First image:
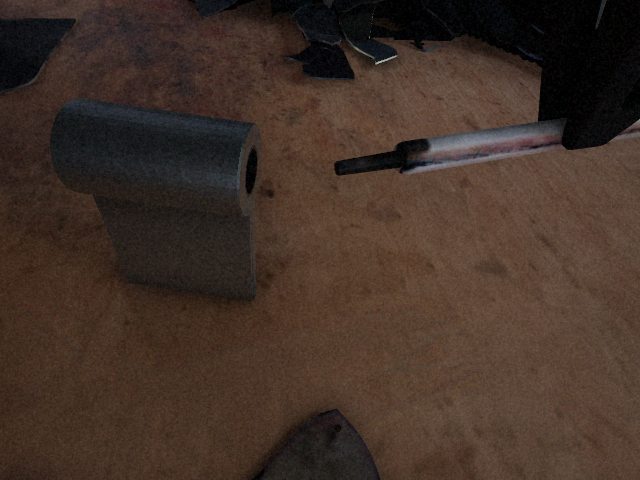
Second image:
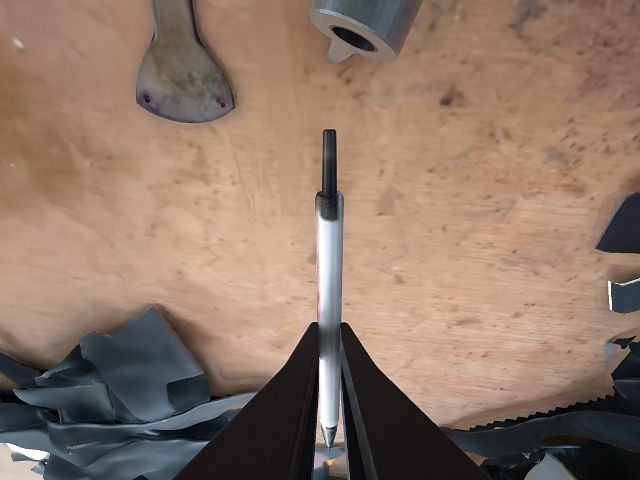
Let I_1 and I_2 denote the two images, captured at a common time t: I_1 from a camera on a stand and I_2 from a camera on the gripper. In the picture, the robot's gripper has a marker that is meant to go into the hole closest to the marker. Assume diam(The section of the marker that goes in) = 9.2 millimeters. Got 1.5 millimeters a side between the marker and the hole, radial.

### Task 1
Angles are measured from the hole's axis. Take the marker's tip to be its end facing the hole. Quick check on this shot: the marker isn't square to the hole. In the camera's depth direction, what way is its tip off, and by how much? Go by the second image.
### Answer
Away from the camera, 2.7°
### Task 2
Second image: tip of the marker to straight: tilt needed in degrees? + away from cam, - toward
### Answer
-2.7°
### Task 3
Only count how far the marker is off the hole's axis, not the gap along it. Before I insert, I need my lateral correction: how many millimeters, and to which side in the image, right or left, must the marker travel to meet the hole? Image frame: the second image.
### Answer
2.6 mm, left
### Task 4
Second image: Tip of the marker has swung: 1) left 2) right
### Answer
1
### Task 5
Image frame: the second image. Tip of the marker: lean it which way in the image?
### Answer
Right
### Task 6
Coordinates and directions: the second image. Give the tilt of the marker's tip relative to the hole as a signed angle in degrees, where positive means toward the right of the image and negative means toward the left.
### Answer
-22.9°
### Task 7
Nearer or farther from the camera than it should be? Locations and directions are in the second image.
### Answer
nearer
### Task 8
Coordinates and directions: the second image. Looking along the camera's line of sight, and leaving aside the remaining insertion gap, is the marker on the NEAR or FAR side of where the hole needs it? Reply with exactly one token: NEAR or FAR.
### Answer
NEAR
